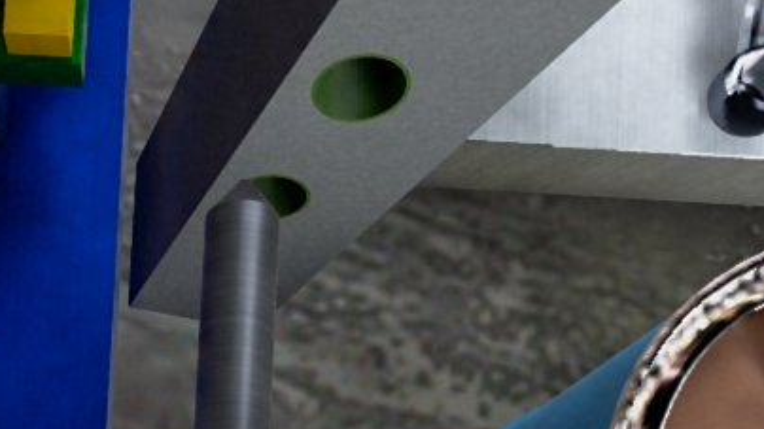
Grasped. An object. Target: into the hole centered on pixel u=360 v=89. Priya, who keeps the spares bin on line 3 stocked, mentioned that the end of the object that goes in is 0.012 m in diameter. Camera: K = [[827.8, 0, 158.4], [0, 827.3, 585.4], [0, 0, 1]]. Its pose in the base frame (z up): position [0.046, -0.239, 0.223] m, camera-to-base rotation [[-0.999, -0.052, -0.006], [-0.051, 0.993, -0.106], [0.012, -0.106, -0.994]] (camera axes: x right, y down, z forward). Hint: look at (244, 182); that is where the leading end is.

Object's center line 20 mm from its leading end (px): (238, 301)
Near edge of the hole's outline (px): (364, 57)
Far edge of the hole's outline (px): (356, 119)
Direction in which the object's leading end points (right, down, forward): [0.06, -0.99, 0.09]
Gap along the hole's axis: 17.1 mm
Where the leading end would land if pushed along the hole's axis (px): (248, 84)
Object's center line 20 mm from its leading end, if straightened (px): (239, 300)
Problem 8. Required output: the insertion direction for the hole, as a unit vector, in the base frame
[0.00, -1.00, 0.00]
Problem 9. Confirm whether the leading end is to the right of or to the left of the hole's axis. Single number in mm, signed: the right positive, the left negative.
-18.2
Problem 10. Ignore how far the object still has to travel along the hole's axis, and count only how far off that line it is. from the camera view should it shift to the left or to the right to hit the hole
to the right
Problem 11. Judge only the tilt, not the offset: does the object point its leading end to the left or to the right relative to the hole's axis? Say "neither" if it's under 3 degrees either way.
neither
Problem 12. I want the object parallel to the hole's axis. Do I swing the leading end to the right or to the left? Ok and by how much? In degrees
1 degree left
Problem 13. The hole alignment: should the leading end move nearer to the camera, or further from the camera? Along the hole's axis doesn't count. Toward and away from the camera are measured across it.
Further
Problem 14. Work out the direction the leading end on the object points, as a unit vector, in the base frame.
[-0.01, -1.00, 0.02]
